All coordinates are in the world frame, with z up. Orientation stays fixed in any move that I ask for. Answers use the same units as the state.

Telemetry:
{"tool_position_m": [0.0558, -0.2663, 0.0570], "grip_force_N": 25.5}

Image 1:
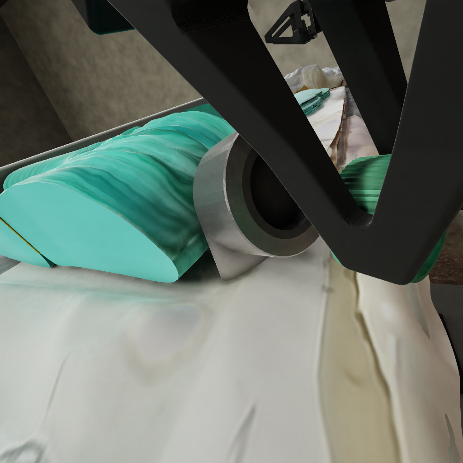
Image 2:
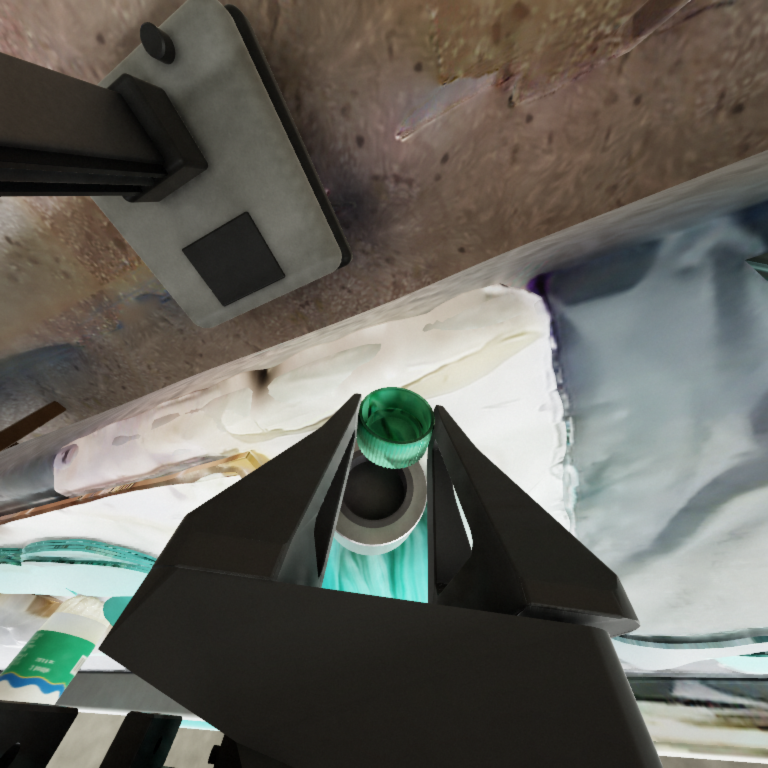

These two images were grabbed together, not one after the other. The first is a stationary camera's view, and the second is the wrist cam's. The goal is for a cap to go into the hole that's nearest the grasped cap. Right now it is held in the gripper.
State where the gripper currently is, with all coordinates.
[0.0558, -0.2663, 0.0570]

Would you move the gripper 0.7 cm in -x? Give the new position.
[0.0488, -0.2663, 0.0570]
